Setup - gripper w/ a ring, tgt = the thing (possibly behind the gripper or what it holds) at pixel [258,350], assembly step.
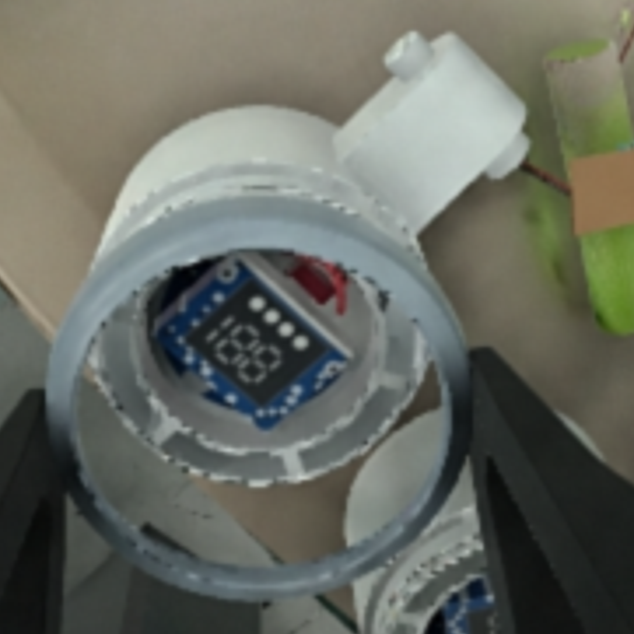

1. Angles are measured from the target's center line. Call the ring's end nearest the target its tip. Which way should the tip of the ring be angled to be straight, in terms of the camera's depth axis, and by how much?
Toward the camera, 6°
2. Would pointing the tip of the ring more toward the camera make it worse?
No
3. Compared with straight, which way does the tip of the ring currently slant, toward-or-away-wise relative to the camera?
Away from the camera
